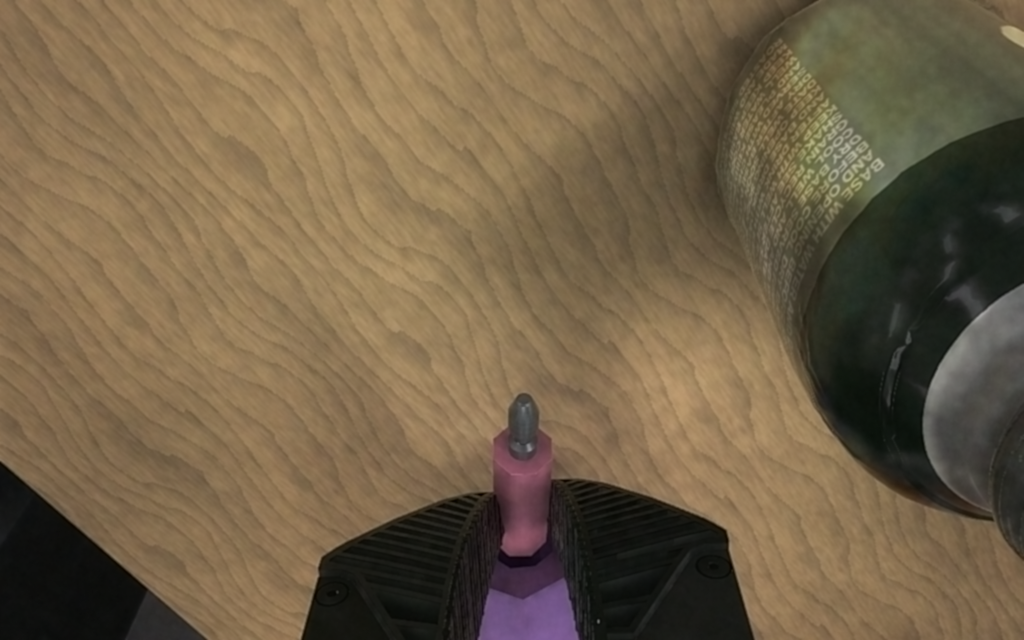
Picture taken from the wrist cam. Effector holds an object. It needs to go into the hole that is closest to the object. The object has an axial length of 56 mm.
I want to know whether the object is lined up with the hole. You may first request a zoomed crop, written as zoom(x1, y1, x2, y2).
zoom(360, 390, 610, 640)
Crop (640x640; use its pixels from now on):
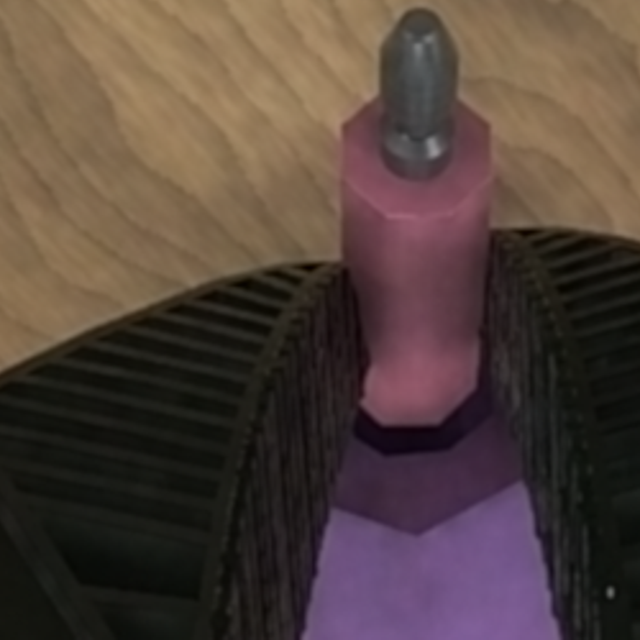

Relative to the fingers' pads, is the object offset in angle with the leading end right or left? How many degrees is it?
3 deg left

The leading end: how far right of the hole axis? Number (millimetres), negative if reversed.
0

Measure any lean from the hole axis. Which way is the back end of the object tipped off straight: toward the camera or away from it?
The back end is tipped toward the camera.

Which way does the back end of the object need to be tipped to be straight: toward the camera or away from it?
The back end needs to be tipped away from the camera.

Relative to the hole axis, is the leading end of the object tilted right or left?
left

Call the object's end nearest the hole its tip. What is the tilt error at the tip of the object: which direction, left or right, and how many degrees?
Left, 5°

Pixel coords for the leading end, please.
(408, 363)

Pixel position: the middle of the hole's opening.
(416, 398)

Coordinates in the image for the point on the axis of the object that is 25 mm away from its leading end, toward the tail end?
(413, 230)

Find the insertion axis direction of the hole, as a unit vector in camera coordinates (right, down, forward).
[0.14, 0.85, 0.50]

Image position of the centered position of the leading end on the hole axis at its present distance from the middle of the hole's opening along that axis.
(410, 366)

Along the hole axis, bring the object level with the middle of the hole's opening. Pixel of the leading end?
(414, 396)
